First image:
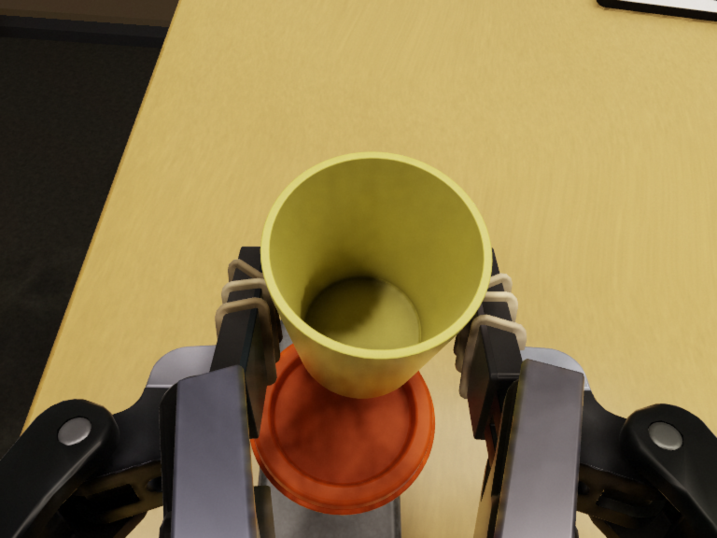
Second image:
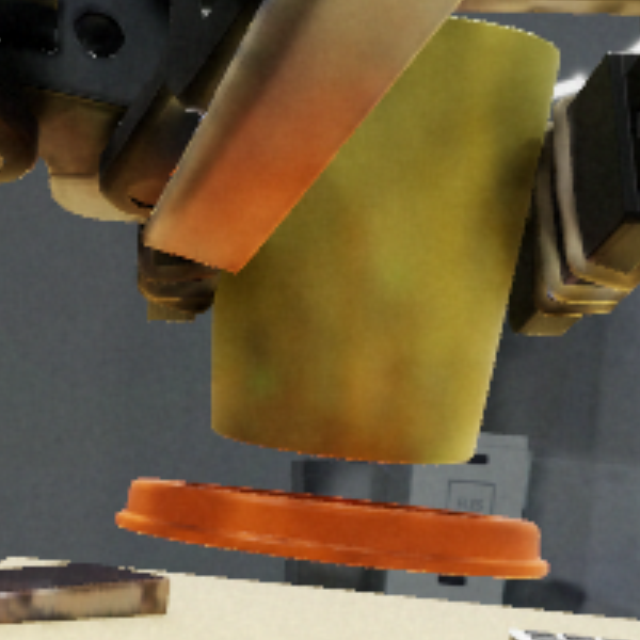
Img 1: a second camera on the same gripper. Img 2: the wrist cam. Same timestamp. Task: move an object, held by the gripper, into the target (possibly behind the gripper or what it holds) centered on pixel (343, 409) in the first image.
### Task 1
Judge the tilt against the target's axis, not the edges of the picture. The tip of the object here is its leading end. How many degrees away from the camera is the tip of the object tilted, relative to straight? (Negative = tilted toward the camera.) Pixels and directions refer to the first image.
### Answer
8°
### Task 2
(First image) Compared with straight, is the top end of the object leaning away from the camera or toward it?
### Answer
Toward
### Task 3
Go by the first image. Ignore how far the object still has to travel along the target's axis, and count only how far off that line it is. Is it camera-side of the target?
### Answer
No.
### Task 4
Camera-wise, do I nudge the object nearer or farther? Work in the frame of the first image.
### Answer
nearer
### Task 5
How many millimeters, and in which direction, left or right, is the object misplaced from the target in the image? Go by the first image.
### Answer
2.2 mm, right
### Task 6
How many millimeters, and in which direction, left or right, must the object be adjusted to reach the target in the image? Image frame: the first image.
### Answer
2.2 mm, left
